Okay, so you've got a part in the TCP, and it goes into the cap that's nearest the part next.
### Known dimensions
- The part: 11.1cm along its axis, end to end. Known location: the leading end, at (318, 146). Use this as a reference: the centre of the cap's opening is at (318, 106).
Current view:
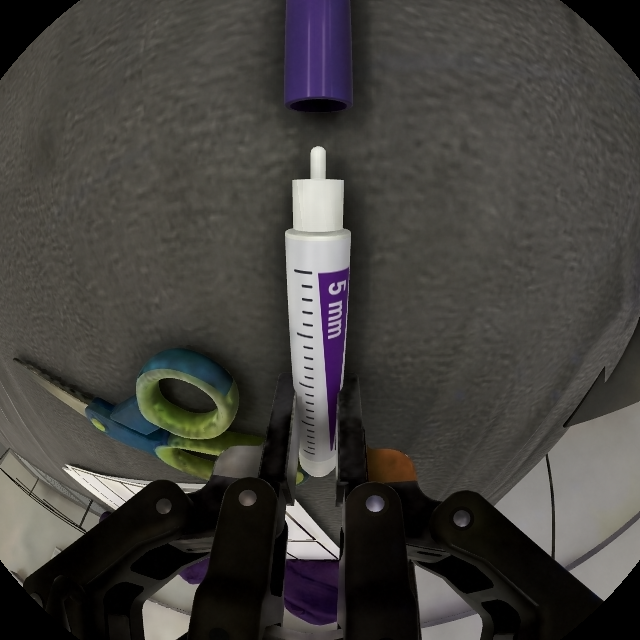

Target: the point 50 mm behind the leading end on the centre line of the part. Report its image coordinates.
(318, 343)
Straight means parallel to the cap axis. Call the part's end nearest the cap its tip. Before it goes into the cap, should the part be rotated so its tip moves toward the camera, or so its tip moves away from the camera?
It should be rotated so its tip moves toward the camera.
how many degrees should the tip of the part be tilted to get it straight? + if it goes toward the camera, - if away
+2°
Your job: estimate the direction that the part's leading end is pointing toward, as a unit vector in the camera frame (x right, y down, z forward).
[0.00, -0.88, -0.47]
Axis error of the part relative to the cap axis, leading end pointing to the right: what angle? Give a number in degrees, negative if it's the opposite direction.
0
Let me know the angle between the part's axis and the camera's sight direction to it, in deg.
82°
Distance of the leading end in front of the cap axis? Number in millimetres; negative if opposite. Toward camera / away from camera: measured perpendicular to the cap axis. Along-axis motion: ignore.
2
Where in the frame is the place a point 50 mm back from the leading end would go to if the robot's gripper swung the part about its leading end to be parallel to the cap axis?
(319, 339)
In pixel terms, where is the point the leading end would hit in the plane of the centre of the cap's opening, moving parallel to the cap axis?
(318, 104)
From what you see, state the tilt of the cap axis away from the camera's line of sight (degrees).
76°
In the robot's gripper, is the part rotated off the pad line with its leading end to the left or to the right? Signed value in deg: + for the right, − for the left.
0
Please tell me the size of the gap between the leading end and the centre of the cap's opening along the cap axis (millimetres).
10 mm
